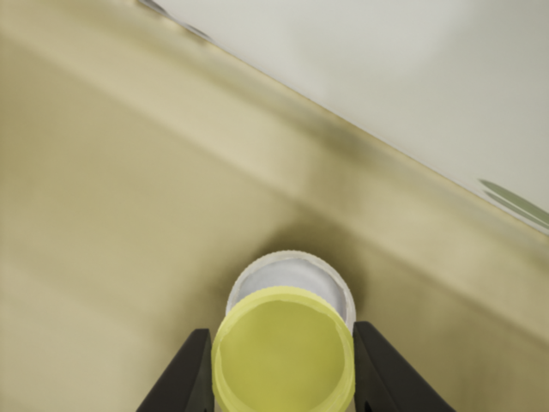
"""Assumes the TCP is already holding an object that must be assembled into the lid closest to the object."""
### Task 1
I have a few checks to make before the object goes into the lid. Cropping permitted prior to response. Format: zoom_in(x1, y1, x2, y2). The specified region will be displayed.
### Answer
zoom_in(130, 152, 390, 412)
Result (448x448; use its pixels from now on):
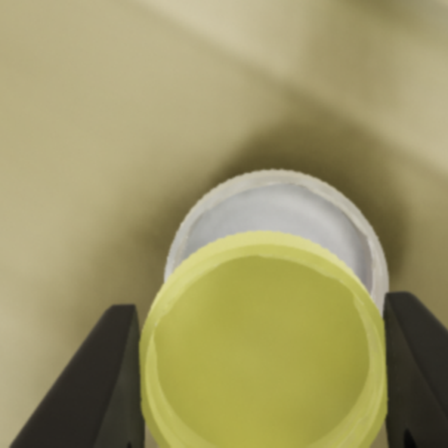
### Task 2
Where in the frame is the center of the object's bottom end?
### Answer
(262, 345)
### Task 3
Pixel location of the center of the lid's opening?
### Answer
(276, 287)
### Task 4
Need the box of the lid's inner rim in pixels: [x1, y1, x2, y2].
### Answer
[170, 181, 382, 392]
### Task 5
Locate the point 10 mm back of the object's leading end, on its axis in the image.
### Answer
(264, 370)
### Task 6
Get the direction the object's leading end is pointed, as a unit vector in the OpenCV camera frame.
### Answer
[-0.01, -0.03, 1.00]
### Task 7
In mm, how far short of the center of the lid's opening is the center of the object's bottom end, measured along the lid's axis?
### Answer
Can't tell exactly from nearly end-on: probably 33 to 51 mm. A look from the side would help.
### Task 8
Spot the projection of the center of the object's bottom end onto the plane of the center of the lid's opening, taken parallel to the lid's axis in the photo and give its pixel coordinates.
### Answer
(253, 263)
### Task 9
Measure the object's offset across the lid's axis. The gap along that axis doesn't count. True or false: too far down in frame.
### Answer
False
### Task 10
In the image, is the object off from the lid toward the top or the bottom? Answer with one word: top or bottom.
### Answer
top
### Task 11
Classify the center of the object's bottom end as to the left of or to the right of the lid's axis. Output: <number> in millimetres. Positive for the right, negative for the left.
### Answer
-4.1
